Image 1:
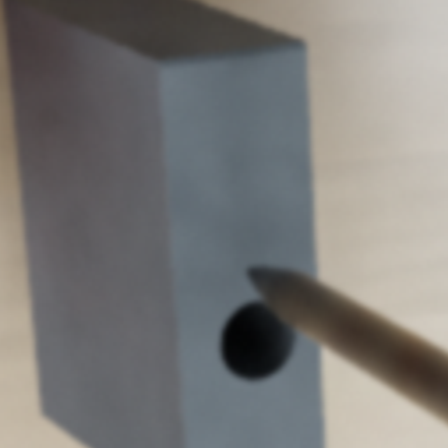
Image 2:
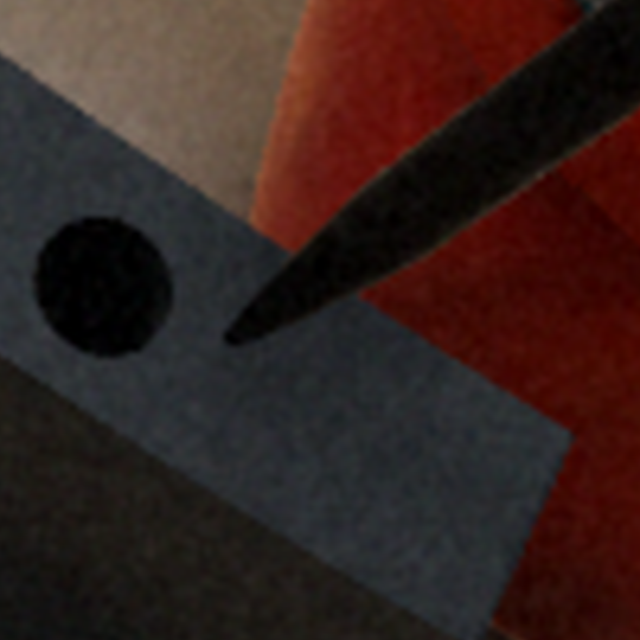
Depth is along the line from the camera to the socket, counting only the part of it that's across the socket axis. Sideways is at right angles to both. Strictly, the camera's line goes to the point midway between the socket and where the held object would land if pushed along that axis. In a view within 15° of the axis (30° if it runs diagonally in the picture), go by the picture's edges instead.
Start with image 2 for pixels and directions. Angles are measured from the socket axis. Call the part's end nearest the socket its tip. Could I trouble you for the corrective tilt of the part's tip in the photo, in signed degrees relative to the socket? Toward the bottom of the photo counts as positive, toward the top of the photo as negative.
-9°
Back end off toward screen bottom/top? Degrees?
Toward screen top, 9°
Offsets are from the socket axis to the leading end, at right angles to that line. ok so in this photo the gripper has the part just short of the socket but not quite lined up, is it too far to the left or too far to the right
too far to the right
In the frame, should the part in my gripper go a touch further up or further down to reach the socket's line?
up
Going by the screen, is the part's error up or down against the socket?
The error is down on the screen.
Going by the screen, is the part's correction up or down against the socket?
The correction is up on the screen.
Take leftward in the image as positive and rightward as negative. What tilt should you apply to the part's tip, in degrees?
-12°
